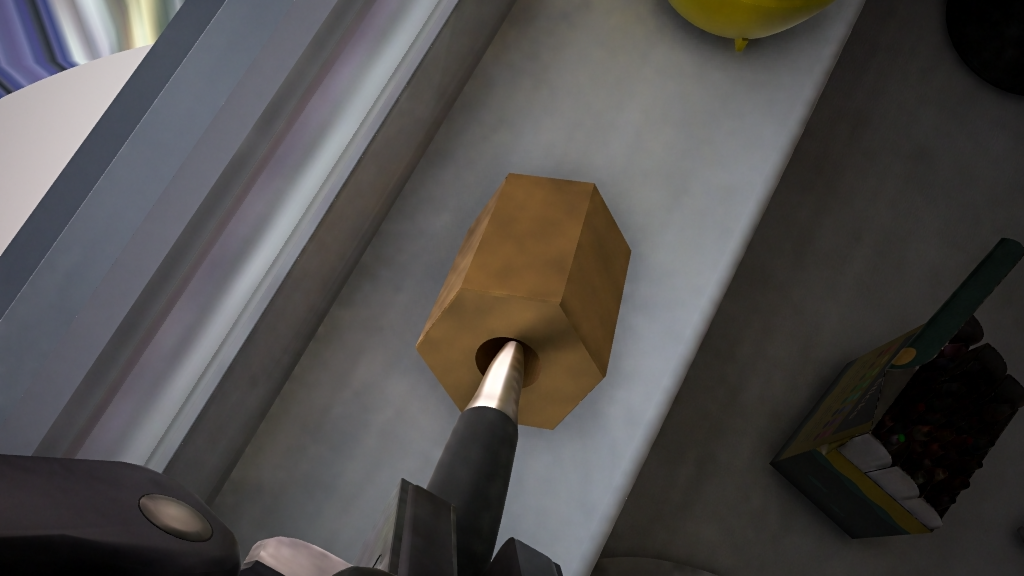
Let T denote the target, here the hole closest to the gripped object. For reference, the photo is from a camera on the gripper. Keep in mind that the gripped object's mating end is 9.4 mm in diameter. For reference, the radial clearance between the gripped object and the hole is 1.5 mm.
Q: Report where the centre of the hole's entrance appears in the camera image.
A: [508, 363]
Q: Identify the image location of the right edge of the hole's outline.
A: [540, 374]
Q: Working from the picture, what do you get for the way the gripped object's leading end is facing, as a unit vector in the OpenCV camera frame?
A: [0.18, -0.50, 0.85]
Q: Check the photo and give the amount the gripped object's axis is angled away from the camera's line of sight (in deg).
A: 35
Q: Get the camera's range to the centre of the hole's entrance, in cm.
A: 17.7 cm
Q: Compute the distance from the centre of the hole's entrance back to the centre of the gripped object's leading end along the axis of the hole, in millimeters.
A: 1
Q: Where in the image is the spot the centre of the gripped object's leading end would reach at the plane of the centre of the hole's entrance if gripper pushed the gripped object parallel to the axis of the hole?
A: [515, 344]
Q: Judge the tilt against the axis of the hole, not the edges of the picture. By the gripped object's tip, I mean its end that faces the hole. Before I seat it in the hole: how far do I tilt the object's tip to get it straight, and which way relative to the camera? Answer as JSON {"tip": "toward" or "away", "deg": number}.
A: {"tip": "toward", "deg": 7}
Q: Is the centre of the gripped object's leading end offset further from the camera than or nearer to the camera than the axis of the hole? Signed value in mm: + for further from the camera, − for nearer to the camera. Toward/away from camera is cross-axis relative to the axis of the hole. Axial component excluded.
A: -5
